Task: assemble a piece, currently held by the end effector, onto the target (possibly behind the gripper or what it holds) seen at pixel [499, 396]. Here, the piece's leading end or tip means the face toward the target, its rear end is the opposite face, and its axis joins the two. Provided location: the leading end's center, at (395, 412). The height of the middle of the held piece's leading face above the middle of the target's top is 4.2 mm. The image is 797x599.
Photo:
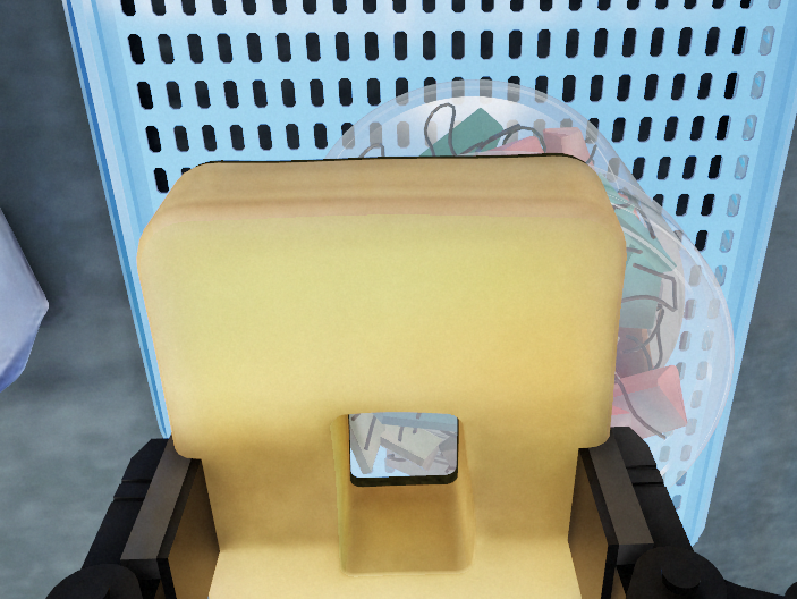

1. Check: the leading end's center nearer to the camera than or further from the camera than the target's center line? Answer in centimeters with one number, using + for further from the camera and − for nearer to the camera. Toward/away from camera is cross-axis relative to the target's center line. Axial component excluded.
-0.25

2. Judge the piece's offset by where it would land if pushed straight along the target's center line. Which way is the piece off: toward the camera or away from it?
Toward the camera, 2.5 mm.

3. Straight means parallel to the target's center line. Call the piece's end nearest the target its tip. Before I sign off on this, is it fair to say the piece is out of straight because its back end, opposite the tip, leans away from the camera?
Yes

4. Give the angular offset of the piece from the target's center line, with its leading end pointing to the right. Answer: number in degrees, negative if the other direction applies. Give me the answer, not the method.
+1.3
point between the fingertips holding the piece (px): (393, 446)
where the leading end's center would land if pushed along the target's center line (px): (395, 399)
